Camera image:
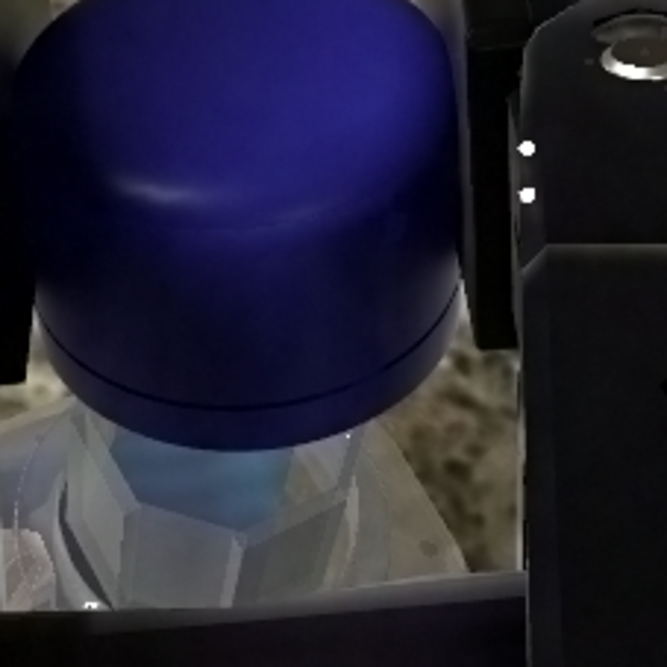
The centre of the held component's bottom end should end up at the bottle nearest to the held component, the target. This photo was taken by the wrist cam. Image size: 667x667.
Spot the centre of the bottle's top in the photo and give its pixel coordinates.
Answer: (224, 408)
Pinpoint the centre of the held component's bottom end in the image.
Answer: (249, 297)
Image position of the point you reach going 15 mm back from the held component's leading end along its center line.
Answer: (235, 125)
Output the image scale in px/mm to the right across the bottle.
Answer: 12.8
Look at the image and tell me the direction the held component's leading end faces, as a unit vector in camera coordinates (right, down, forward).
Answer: [0.06, 0.79, 0.61]
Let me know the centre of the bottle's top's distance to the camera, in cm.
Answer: 14.4 cm
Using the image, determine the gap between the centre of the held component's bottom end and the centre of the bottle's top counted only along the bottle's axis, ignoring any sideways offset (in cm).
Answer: 1.92
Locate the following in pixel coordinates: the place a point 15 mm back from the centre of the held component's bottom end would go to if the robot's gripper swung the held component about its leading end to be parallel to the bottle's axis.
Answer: (272, 166)
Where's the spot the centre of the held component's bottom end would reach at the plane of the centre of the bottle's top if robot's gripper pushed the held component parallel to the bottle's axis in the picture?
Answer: (225, 432)
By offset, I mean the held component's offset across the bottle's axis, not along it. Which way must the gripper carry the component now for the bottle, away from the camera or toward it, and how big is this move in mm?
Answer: Away from the camera, 2.1 mm.
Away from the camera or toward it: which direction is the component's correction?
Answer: Away from the camera.
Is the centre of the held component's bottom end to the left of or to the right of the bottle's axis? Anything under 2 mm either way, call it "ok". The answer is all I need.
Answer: ok
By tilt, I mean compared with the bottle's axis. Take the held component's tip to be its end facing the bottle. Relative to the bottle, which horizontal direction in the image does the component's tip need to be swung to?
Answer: Left
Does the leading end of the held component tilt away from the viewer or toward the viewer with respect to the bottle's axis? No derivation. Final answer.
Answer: toward
